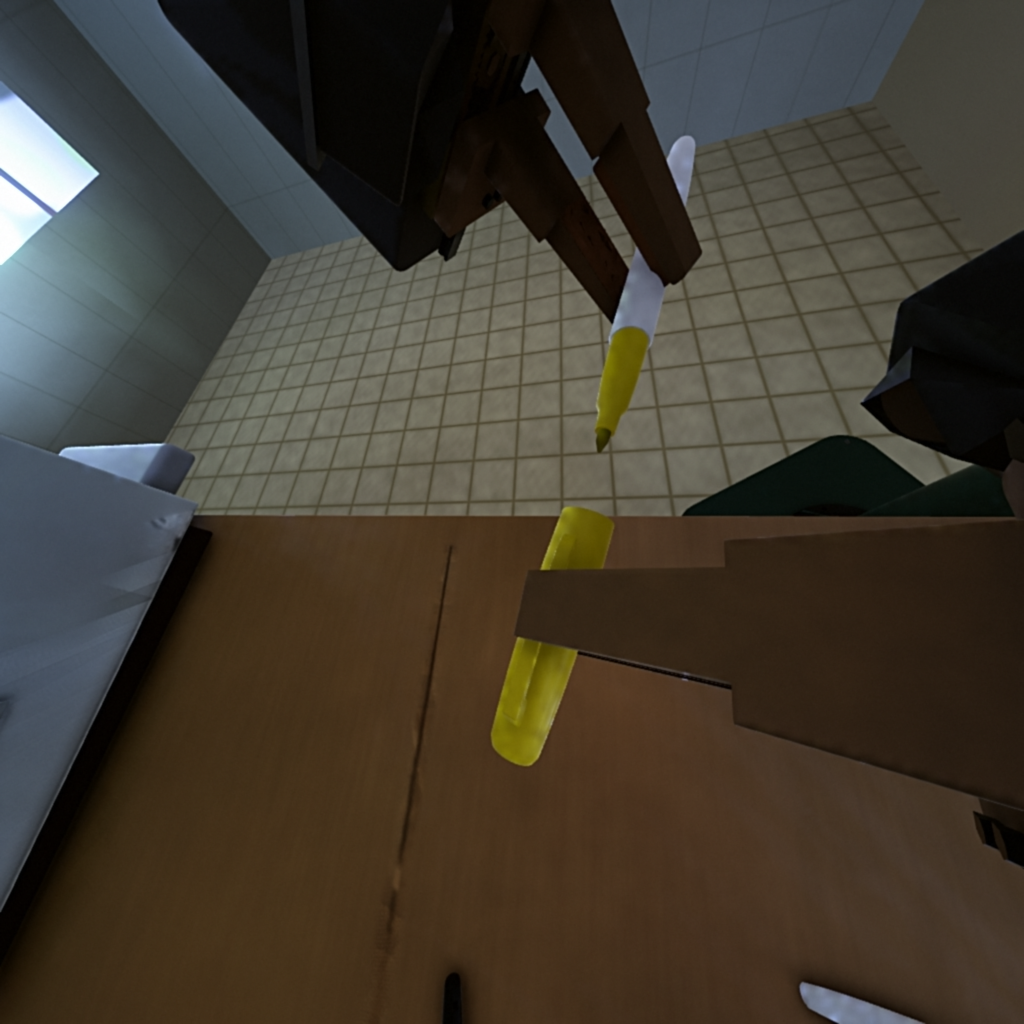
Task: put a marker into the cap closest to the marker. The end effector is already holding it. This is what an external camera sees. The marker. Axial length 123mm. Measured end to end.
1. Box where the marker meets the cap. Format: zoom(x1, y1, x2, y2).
zoom(470, 300, 720, 550)
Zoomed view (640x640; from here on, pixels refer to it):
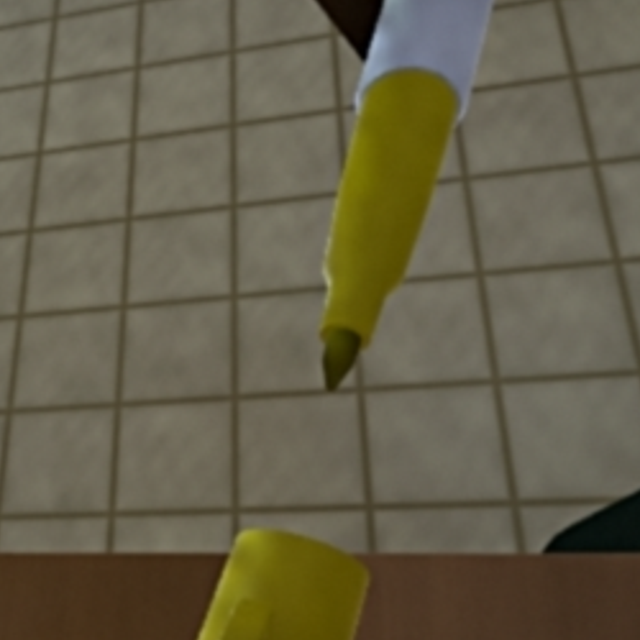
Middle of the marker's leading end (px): (330, 388)
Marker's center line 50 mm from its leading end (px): (434, 15)
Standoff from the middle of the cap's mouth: 18 mm
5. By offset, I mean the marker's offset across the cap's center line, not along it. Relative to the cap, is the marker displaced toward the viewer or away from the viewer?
Toward the viewer
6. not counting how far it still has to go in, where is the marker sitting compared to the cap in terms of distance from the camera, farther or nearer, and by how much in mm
nearer, 2 mm
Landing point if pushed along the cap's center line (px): (278, 545)
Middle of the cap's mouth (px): (300, 559)
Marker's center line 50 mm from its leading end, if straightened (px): (449, 32)
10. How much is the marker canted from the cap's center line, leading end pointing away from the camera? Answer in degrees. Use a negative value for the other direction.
2
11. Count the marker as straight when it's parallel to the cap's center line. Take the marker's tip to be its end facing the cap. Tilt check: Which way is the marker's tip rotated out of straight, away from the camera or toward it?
The tip is rotated 2° away from the camera.
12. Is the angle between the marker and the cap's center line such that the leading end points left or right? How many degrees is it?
Right, 3°
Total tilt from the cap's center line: 3°
